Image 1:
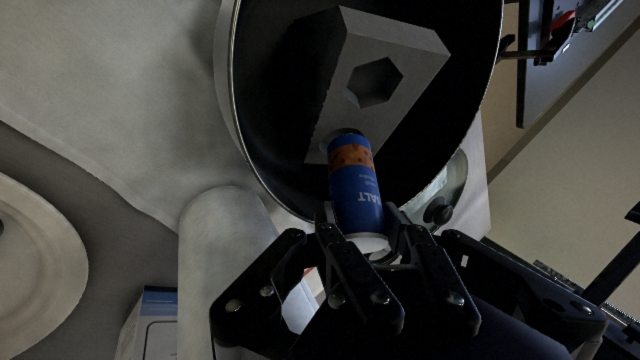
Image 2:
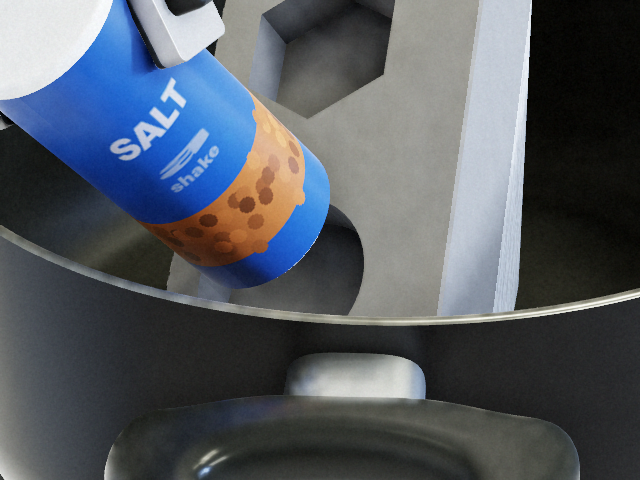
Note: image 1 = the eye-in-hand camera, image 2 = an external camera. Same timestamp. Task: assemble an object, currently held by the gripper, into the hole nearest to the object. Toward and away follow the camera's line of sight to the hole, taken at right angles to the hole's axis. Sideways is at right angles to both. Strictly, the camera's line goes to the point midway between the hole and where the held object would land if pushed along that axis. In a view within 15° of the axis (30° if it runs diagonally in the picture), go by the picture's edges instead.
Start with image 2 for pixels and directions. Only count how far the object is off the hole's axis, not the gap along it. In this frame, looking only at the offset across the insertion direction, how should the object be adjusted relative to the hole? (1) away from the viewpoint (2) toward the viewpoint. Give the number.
2
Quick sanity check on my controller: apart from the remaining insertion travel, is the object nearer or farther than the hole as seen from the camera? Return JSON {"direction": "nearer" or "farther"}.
{"direction": "farther"}
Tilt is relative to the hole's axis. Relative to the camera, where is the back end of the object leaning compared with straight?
Away from the camera
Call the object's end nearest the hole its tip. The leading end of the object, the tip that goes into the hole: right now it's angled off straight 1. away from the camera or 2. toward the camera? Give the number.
2
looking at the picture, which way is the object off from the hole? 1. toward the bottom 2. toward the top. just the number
2
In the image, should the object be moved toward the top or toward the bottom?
Bottom
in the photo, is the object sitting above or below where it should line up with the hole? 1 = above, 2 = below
1
